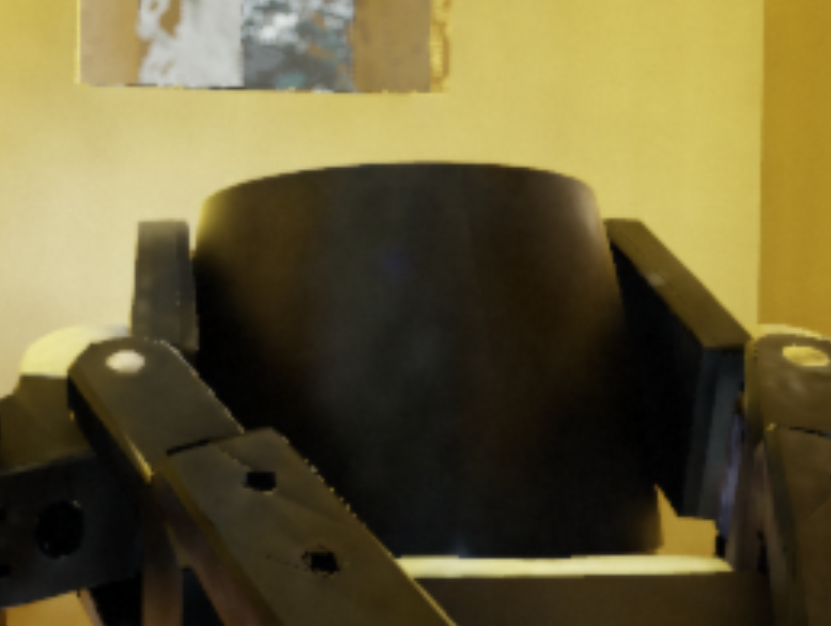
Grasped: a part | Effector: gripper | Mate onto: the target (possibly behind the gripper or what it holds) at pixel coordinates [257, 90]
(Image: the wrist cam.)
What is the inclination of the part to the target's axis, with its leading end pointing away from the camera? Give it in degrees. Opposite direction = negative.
15
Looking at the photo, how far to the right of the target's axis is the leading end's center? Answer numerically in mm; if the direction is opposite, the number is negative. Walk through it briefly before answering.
Leading end at [391, 200], target at [257, 90]
Gap along the axis ≈ 14.1 mm
Pushed straight on, it lands at [394, 94]
Its miss has a component of 137.2 px to the right
Scale that way ≈ 7.52 px/mm
Offset = 137.2 / 7.52 = 18.2 mm
Final answer: 18.2
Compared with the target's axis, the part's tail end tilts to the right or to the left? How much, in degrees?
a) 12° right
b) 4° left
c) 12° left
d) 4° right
d
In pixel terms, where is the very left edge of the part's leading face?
[199, 205]
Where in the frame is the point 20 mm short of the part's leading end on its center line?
[400, 355]
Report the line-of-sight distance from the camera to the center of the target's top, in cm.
16.4 cm
